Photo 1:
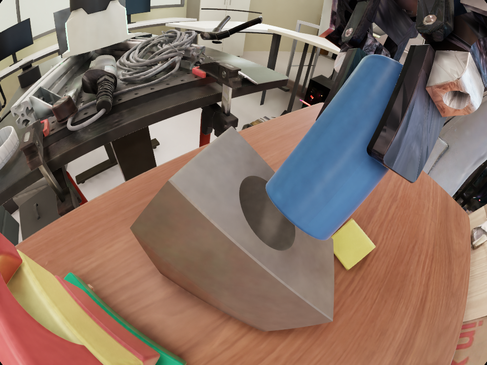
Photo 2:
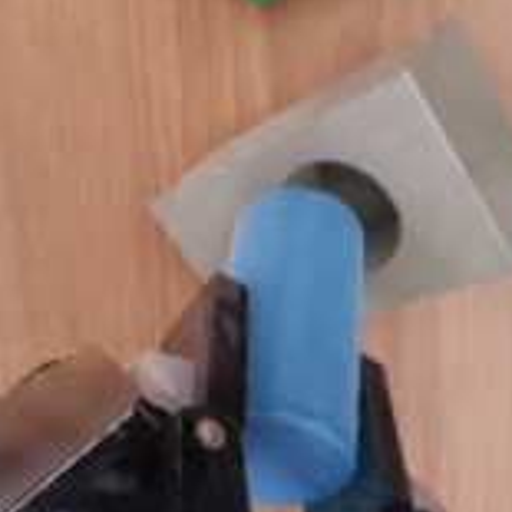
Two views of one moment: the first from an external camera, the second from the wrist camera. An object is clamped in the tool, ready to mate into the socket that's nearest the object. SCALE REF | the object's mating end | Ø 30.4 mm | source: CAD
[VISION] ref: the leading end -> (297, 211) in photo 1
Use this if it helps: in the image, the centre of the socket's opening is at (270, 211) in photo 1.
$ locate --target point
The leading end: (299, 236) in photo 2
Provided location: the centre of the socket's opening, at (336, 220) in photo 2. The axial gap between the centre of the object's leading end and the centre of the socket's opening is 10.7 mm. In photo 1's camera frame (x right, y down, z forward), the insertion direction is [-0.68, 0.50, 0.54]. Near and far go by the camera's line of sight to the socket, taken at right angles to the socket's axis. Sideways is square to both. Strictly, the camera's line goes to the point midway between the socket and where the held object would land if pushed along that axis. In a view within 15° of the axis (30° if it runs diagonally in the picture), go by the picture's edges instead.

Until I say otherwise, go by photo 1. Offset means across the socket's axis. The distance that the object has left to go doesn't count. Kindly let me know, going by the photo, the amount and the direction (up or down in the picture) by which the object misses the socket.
Down, 5.0 mm
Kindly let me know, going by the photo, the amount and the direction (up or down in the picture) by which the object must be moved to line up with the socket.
Up, 5.0 mm
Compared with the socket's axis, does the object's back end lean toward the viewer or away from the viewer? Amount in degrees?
Away, 9°
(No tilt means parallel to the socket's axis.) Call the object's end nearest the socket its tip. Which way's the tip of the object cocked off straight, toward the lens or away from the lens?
Toward
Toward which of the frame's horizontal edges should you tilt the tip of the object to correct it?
Toward the top edge
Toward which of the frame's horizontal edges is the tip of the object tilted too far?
Toward the bottom edge
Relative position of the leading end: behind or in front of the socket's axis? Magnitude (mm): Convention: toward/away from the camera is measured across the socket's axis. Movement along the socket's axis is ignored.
In front, 1.2 mm
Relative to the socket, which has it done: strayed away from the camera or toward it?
toward
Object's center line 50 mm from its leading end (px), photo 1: (382, 102)
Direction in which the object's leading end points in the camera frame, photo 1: [-0.57, 0.76, 0.32]
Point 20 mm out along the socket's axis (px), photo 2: (302, 265)
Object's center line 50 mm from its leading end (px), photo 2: (276, 414)
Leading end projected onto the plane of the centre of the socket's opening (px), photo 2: (317, 214)
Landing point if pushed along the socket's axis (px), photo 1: (275, 223)
